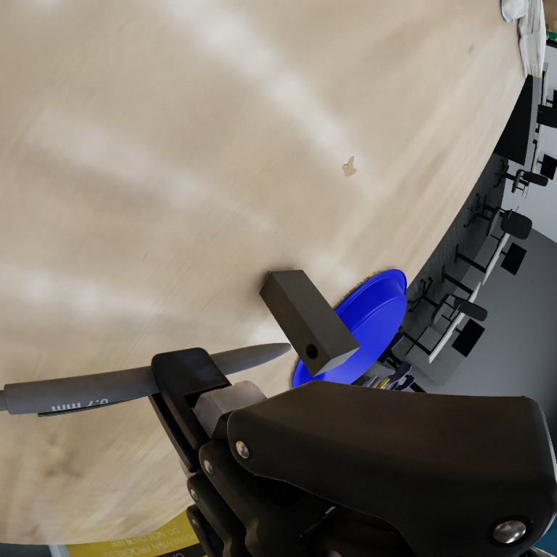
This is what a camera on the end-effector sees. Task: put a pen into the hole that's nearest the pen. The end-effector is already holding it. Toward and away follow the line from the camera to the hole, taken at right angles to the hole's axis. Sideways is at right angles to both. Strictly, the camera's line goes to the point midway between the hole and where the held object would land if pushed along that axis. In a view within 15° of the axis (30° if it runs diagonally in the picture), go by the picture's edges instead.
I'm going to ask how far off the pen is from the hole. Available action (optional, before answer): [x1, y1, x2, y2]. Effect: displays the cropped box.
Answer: [230, 260, 370, 400]
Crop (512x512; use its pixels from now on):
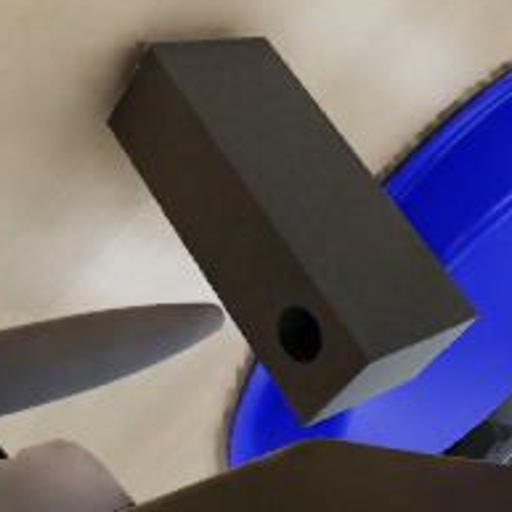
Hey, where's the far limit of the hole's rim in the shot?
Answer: [279, 340]
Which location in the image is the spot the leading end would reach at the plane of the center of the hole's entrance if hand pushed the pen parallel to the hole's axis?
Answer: [318, 285]
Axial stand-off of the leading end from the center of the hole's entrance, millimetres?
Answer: 22 mm
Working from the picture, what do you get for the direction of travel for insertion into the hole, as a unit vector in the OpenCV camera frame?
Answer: [0.76, -0.06, 0.64]
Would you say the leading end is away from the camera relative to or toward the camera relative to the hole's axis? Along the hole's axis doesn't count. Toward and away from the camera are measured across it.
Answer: toward
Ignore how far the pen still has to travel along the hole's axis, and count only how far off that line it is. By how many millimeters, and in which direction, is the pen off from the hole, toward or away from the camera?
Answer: 8 mm toward the camera
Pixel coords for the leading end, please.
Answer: [216, 316]
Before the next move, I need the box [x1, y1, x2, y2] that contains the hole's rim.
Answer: [277, 305, 321, 362]
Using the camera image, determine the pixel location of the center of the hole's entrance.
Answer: [299, 334]
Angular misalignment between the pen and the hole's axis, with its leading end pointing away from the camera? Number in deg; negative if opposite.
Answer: +10
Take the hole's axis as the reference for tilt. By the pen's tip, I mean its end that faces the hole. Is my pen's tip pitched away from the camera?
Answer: Yes.
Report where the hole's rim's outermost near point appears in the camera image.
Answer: [319, 328]
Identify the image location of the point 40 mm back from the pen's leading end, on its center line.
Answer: [1, 374]
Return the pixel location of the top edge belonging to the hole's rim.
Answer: [290, 306]
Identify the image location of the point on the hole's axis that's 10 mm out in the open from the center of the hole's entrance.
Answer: [256, 349]
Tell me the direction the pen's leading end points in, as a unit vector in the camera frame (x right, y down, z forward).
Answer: [0.66, 0.00, 0.76]
